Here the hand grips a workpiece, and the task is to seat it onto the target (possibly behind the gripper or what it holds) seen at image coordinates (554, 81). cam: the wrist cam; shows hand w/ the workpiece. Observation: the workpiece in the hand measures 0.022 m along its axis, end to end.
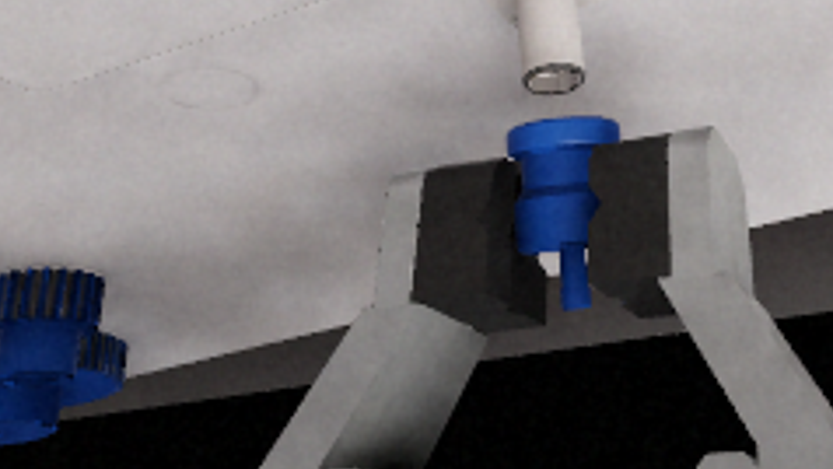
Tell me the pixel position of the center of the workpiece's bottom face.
(562, 127)
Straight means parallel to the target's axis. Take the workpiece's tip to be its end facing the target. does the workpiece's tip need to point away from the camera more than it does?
yes
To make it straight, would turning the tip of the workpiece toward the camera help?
No
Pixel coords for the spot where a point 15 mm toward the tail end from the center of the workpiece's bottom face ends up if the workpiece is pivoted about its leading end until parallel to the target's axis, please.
(576, 242)
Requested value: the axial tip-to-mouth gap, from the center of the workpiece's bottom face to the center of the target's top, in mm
6.5 mm
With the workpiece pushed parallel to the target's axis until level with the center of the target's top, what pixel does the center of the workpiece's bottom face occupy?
(557, 81)
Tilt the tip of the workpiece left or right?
Left
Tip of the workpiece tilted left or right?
Right
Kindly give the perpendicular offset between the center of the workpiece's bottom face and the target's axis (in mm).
0.3 mm
